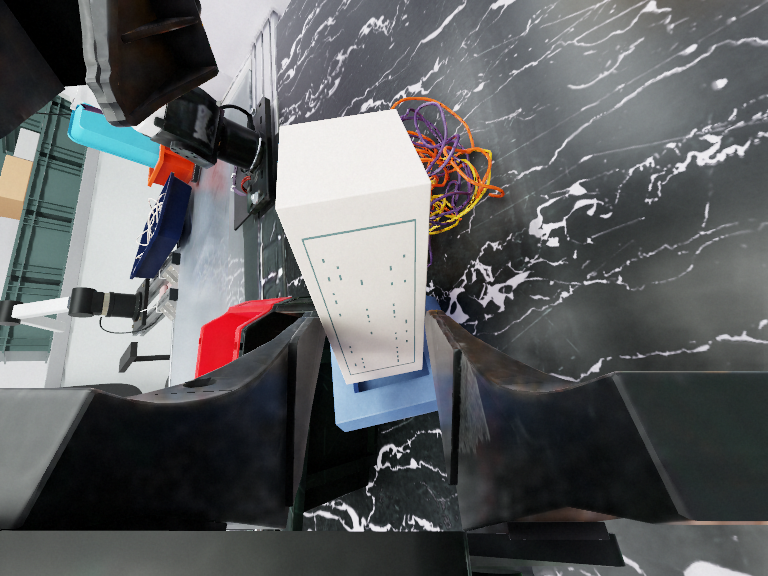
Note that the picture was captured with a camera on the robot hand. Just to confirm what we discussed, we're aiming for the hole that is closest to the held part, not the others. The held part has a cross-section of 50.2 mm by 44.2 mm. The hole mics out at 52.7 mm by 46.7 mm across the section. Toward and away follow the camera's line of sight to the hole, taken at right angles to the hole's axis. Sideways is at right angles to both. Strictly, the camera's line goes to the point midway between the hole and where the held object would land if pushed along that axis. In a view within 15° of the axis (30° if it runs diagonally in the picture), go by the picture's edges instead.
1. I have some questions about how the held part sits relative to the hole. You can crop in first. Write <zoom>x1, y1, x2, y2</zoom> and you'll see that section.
<zoom>60, 30, 520, 490</zoom>
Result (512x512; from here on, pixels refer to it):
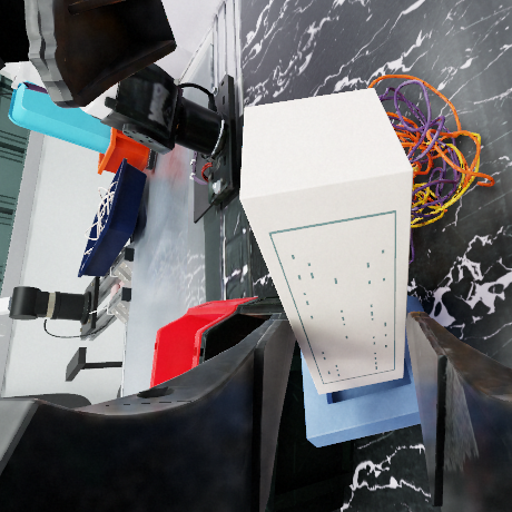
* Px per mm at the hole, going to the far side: 1.5
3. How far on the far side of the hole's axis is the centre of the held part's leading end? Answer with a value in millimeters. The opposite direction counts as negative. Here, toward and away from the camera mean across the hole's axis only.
-0.8
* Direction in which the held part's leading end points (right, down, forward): [0.07, 0.63, 0.78]
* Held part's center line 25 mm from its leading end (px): (348,319)
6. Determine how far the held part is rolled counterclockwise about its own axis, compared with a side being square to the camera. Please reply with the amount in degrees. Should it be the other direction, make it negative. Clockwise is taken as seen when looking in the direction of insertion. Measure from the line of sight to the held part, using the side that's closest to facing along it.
1
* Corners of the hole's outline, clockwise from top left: (318,324), (390,305), (411,383), (327,404)
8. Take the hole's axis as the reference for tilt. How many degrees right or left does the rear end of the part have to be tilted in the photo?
8° left.
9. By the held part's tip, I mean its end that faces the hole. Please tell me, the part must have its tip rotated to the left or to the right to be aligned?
To the right.
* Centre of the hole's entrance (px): (361,351)
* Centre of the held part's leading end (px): (353,344)
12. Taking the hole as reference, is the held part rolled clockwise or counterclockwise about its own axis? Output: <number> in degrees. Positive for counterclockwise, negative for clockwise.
1
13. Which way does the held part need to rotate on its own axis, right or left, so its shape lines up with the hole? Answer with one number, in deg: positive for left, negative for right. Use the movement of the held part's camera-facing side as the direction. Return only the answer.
1
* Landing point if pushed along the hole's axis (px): (358,354)
